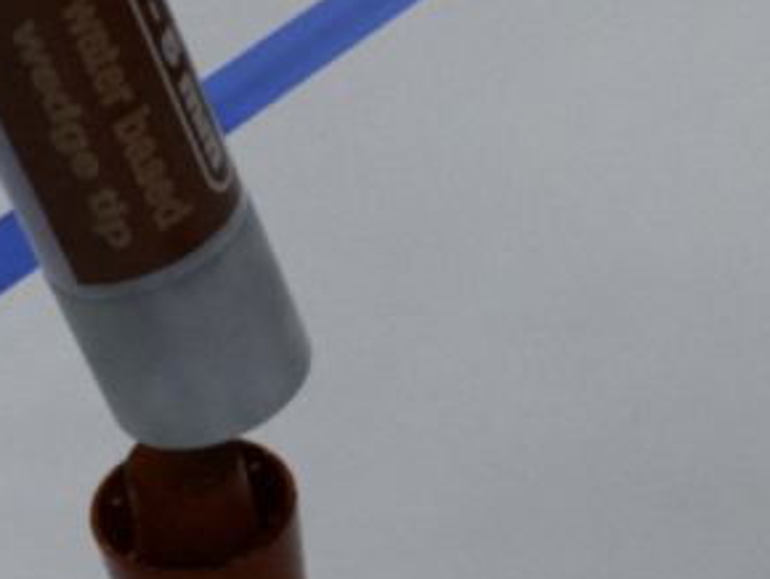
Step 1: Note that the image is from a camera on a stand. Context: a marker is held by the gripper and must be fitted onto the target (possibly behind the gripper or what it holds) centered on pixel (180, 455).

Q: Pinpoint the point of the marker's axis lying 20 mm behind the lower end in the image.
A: [125, 190]
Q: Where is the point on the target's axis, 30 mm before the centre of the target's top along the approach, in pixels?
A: [109, 164]
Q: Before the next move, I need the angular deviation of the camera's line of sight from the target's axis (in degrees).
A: 50°
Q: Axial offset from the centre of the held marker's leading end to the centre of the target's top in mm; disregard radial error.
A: 8 mm
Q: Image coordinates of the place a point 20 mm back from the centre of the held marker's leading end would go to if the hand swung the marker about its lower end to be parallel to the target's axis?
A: [166, 179]
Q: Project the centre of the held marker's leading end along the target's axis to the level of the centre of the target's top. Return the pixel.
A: [227, 448]
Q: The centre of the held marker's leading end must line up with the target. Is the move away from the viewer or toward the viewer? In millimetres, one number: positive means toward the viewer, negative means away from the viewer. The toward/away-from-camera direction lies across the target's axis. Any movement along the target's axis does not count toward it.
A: 0
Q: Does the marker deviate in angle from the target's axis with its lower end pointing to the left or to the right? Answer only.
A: right
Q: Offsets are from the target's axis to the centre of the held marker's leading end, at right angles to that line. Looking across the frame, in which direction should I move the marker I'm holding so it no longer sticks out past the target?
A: To the left.
